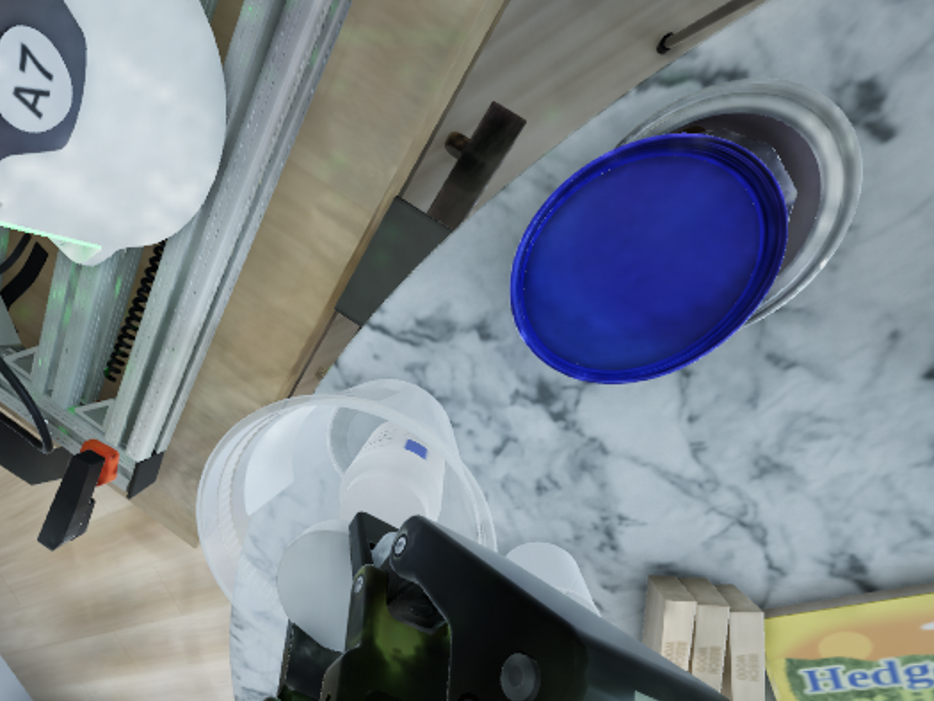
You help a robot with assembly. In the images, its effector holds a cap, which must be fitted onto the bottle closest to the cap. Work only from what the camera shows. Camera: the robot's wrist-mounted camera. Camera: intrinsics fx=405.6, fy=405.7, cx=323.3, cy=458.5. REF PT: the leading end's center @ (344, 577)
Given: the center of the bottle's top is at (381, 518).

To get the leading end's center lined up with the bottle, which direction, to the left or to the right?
Right

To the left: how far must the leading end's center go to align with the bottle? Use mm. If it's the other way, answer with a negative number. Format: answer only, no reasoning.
-5.2

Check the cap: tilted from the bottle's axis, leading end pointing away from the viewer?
Yes

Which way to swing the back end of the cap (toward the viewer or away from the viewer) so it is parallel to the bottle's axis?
Away

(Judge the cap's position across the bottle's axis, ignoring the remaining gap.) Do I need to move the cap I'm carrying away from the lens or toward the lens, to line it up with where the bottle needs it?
I need to move it toward the lens.

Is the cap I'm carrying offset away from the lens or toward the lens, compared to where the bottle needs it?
It's offset away from the lens.

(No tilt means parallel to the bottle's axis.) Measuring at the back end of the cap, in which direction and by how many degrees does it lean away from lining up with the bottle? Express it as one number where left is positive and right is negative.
+6.3°

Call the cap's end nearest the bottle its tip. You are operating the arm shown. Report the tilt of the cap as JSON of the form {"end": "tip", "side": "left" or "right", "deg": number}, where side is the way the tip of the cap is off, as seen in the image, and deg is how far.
{"end": "tip", "side": "right", "deg": 6.3}
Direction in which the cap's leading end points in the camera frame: [0.36, -0.17, 0.92]
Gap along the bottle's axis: 36.9 mm
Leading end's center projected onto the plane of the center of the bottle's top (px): (364, 530)
